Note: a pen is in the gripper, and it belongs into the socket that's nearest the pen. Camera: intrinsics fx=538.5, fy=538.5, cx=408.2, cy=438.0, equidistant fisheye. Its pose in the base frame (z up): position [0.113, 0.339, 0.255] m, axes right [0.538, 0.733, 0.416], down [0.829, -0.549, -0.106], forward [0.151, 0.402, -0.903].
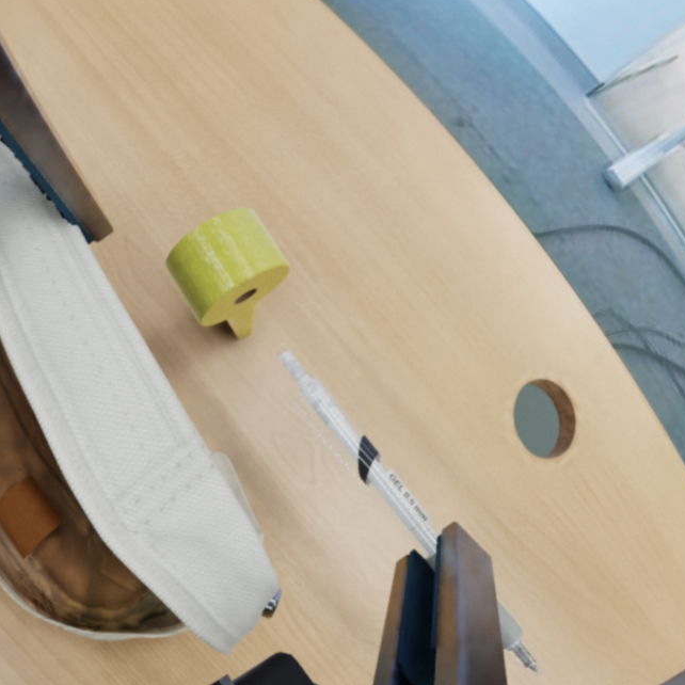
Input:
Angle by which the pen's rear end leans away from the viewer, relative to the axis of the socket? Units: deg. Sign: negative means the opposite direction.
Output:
-12

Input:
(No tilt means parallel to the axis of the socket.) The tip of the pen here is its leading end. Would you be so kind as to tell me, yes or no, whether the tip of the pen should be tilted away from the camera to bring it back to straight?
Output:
No

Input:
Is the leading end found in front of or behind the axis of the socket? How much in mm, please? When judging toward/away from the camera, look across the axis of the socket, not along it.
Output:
In front, 2.5 mm

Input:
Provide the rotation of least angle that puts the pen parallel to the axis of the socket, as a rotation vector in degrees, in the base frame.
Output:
[0, 13, -1]

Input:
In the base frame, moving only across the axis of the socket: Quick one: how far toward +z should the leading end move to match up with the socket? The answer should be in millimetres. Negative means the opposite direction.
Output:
-2.4

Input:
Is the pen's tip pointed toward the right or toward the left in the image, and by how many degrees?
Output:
Toward the left, 4°

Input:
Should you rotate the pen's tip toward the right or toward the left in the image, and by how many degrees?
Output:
Toward the right, 4°
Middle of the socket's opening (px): [245, 296]
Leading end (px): [278, 347]
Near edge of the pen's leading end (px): [277, 345]
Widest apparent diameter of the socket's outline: 25 px
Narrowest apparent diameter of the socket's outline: 6 px
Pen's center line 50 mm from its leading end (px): [366, 461]
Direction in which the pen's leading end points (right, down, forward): [-0.62, -0.78, 0.05]
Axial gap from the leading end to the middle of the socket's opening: 22.7 mm
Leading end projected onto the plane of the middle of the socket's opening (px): [245, 294]
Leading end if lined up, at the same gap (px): [279, 348]
